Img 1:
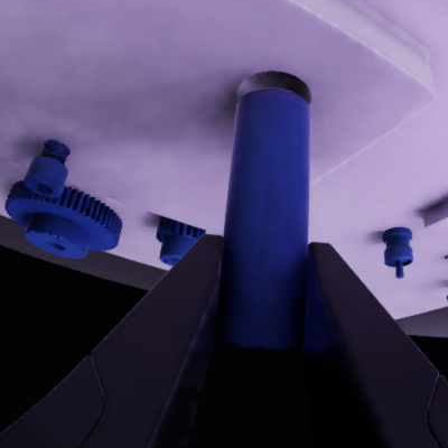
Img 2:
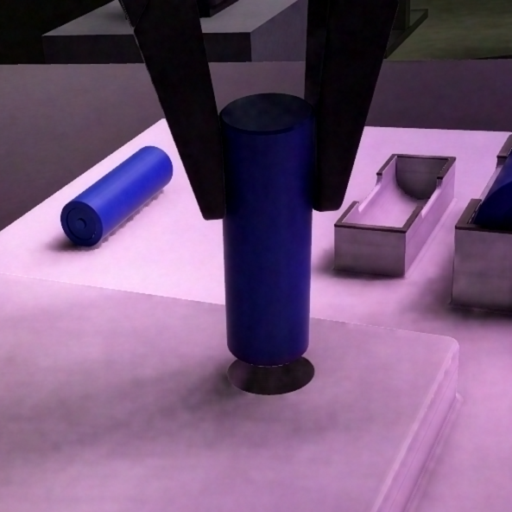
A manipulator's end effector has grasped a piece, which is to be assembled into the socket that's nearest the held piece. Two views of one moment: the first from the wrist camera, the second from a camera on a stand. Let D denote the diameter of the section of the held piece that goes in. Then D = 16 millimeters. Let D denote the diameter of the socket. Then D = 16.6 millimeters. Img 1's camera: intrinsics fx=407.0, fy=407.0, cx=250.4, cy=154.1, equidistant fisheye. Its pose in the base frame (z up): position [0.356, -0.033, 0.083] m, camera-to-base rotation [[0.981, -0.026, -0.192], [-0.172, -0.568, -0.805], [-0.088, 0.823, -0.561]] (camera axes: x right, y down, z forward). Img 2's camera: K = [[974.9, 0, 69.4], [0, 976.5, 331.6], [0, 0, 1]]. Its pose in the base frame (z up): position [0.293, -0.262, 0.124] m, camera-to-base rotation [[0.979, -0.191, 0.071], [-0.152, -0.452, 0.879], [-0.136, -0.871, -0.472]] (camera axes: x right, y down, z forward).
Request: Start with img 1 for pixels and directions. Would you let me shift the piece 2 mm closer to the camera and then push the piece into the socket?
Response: Not yet. That move goes the wrong way. Tilt the piece's rear end 8° closer to the camera, pivoting on its leading end. Shift the piece 2 mm farther from the camera. Then guide it straight in.
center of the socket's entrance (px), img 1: [274, 97]
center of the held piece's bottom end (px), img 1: [273, 107]
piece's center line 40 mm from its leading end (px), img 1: [261, 296]
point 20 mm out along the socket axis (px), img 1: [268, 171]
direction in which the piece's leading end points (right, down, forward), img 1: [0.08, -0.89, 0.44]
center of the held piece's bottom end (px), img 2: [267, 343]
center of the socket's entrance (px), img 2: [270, 371]
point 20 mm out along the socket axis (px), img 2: [266, 281]
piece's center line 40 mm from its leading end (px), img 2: [265, 161]
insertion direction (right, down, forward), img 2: [0.14, 0.87, 0.47]
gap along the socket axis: 5 mm
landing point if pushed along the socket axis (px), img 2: [268, 365]
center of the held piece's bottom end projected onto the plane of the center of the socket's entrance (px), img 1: [274, 90]
